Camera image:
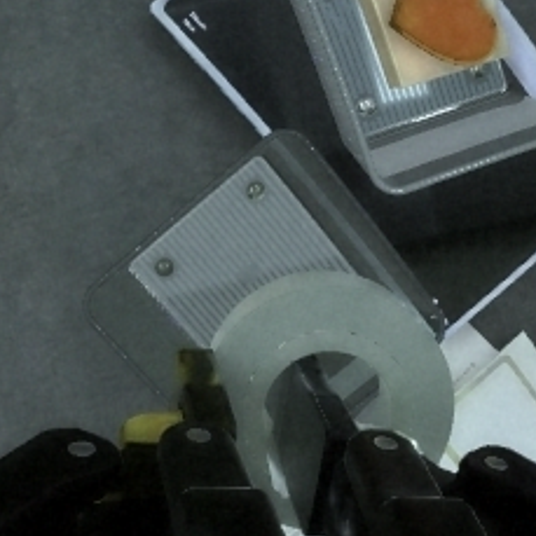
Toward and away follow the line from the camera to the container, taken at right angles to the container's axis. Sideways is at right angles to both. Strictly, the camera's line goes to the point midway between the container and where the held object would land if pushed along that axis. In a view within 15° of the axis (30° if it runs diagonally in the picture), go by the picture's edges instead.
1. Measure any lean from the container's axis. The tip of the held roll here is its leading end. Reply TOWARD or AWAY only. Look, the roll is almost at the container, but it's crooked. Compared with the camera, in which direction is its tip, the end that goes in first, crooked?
AWAY

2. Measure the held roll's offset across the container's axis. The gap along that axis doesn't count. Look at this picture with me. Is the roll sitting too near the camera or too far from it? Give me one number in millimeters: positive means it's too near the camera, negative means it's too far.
+12.0 mm

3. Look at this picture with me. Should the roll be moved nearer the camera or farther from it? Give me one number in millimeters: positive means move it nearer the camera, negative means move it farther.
-12.0 mm
